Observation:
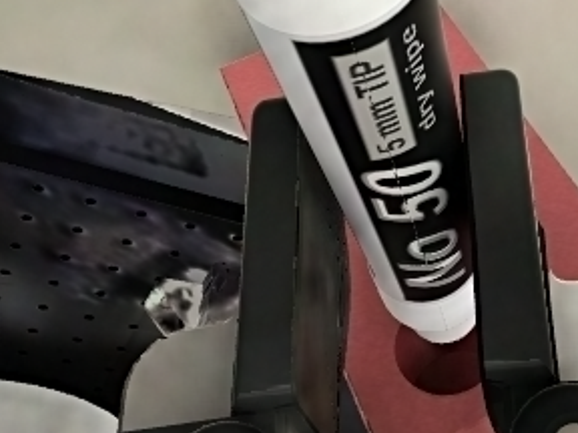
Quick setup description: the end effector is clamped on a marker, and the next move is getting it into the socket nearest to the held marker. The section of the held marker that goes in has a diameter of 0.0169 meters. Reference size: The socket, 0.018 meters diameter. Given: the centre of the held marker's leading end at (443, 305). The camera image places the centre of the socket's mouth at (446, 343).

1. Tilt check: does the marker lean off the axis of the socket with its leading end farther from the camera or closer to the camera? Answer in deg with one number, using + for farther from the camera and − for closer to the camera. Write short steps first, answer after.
If it were straight, the marker would be seen about 32° from end-on
It's seen about 21° from end-on
Its rear end leans 32 - 21 = 11° closer to the camera, so its leading end points farther from the camera
So: +11
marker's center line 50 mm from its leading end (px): (395, 160)
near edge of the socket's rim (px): (458, 393)
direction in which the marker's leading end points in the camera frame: [0.14, 0.61, 0.78]
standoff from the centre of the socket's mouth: 10.5 mm
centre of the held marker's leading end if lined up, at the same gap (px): (438, 310)
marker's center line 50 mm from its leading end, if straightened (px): (393, 94)
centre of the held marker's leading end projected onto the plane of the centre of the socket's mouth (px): (451, 339)
